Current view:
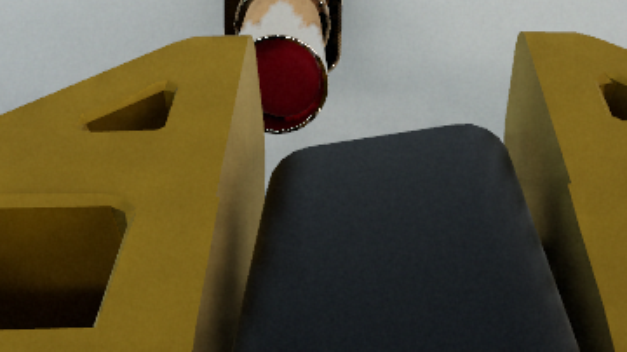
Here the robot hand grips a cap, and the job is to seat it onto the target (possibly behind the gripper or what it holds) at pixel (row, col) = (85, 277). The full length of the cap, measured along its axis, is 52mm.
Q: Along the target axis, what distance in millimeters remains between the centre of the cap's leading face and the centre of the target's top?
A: Can't tell exactly when looking along the axis: about 25 to 36 mm. A side view would settle it.
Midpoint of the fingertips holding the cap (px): [385, 70]
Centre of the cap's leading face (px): [400, 247]
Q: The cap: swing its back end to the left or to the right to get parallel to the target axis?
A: Right
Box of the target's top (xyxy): [224, 33, 329, 135]
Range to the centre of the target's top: 9.3 cm
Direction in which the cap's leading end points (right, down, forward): [-0.04, -0.27, 0.96]
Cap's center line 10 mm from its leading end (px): [407, 336]
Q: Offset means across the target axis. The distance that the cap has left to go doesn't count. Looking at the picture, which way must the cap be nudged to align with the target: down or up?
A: Up
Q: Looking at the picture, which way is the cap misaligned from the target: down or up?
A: Down
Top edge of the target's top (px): [276, 33]
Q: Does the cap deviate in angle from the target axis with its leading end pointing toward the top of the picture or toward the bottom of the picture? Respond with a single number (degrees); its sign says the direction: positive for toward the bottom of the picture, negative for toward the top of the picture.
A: -6
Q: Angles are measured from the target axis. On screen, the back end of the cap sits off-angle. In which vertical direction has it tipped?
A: Down
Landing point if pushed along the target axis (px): [367, 120]
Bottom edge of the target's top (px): [278, 135]
